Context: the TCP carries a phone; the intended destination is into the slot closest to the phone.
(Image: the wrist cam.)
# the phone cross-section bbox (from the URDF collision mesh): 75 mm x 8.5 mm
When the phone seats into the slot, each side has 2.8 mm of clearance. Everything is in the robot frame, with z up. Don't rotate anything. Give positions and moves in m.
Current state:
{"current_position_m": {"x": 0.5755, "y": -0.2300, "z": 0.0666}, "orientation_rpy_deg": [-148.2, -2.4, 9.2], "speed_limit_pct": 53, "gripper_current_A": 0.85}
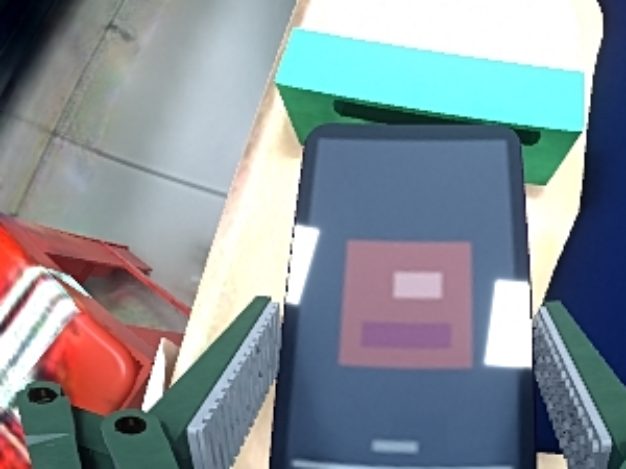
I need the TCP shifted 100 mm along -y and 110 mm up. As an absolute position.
{"x": 0.5755, "y": -0.3300, "z": 0.1766}

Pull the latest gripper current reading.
0.85 A
